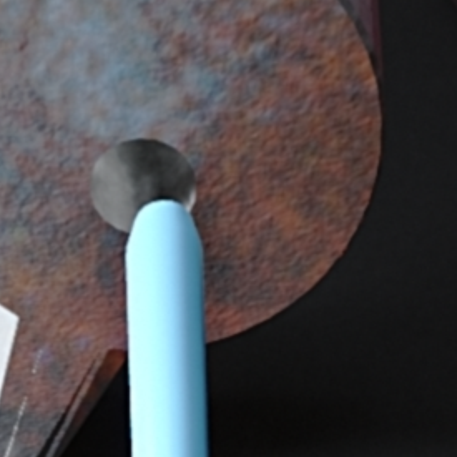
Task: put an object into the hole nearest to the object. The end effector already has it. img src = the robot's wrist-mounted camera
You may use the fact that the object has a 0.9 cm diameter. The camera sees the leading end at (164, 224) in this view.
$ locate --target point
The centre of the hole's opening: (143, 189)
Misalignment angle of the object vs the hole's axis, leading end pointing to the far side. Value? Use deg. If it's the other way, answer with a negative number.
-4
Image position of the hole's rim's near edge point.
(142, 138)
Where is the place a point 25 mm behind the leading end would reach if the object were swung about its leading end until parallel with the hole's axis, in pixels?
(166, 413)
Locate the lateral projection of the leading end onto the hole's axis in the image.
(143, 247)
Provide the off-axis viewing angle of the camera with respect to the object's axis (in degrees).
49°
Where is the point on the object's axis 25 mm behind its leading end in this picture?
(170, 421)
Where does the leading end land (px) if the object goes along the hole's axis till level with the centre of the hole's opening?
(163, 165)
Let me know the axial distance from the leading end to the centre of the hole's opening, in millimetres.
8.3 mm
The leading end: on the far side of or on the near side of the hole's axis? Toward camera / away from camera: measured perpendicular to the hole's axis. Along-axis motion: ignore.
near side
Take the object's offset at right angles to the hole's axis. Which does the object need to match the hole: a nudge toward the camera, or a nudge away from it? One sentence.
It needs a nudge away from the camera.
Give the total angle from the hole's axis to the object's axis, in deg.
4°
